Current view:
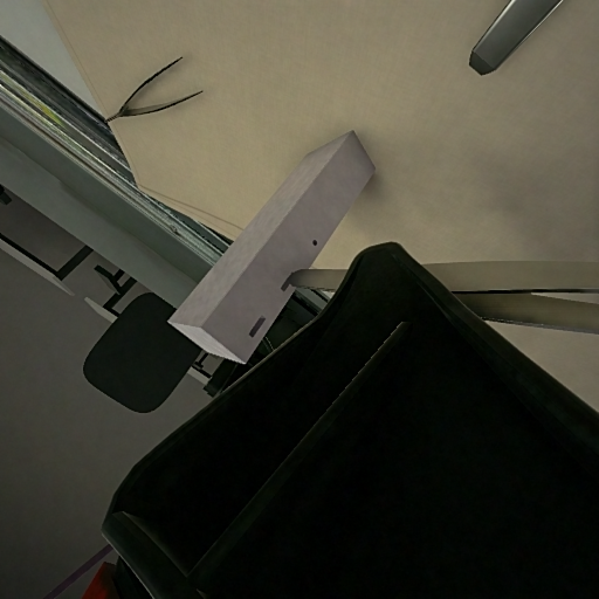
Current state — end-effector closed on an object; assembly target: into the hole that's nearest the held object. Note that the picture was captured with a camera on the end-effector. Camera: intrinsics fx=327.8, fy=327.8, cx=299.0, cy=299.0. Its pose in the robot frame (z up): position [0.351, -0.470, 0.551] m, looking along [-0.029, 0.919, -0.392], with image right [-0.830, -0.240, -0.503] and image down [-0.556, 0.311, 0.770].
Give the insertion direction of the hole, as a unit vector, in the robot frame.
[0.50, 0.87, 0.00]
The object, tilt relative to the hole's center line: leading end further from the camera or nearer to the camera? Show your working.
Leading end at (290, 277)
50 mm back along its center line: (393, 285)
If it were straight, that would be at (396, 269)
The difference has a component of 3.4 px nearer to the camera
At about 2.13 px/mm, that's 3.4 / 2.13 = 1.6 mm
Its rear end leans asin(1.6 / 50) = 2° that way, so its leading end points further from the camera
=> further
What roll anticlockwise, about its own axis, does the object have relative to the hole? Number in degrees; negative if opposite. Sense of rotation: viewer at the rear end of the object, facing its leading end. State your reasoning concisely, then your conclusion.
Across its leading end, its midline runs from (286, 282) to (294, 272)
Matched to the hole, that would run from (287, 282) to (294, 272)
So it's rolled about 1° clockwise
=> -1
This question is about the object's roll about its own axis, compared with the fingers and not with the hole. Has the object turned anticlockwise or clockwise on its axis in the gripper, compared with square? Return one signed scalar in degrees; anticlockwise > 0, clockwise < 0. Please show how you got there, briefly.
Across its leading end, its midline runs from (286, 282) to (294, 272)
Square in the fingers, that would run from (286, 282) to (294, 272)
So it's rolled about 0°
=> 0
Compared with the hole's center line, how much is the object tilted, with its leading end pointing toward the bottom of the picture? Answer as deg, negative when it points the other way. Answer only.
-5
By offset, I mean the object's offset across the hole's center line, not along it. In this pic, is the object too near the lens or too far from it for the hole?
Too near
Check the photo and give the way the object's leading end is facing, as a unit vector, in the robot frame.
[0.53, 0.84, -0.09]
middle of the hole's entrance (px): (288, 281)
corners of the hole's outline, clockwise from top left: (291, 271), (295, 275), (284, 292), (280, 288)
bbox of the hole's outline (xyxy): [280, 271, 295, 292]
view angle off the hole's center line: 37°
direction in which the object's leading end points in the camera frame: [-0.60, -0.10, 0.79]
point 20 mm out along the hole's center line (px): (319, 279)
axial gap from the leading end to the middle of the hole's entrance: 5.7 mm
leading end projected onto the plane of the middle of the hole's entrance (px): (282, 277)
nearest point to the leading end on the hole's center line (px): (296, 281)
